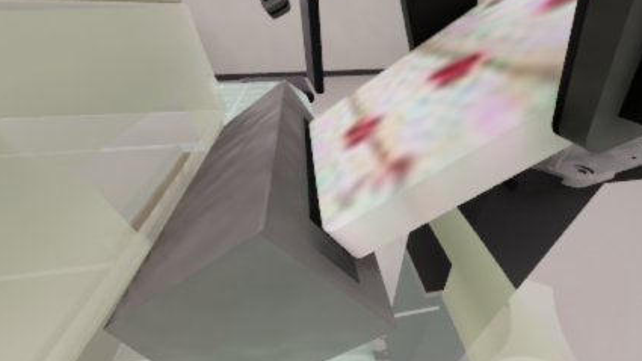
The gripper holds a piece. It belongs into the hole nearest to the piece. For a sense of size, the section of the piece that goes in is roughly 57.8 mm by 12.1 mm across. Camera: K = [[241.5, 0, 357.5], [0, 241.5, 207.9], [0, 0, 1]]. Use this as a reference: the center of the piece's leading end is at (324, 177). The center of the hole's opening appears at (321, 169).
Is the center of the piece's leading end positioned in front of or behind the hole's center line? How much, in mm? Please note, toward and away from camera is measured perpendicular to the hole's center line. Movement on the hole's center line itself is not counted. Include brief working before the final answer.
Leading end at (324, 177), hole at (321, 169)
Gap along the axis ≈ 1.4 mm
Pushed straight in, it lands at (320, 179)
Its miss has a component of 6.1 px toward the viewer
Scale that way ≈ 0.83 px/mm
Offset = 6.1 / 0.83 = 7.3 mm
Answer: 7.3 mm in front
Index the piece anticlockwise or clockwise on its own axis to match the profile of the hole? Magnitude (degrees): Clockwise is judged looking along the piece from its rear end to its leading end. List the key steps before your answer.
Across its leading end, its midline runs from (312, 162) to (335, 189)
Matched to the hole, that would run from (312, 162) to (335, 190)
So it's rolled about 1° anticlockwise
Answer: 1 deg clockwise
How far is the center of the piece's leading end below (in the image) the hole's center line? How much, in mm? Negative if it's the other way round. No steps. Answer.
2.4
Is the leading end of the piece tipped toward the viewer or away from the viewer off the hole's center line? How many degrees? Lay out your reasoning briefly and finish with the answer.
Leading end at (324, 177)
50 mm back along its center line: (482, 77)
If it were straight, that would be at (483, 75)
The difference has a component of 1.9 px away from the viewer
At about 1.89 px/mm, that's 1.9 / 1.89 = 1.0 mm
Its rear end leans asin(1.0 / 50) = 1° that way, so its leading end points toward the viewer
Answer: 1 deg toward
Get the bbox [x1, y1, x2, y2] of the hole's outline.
[303, 115, 350, 255]
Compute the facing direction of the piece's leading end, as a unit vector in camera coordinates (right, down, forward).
[-0.85, 0.50, 0.19]
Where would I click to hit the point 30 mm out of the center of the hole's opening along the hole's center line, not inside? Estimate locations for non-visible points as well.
(402, 117)
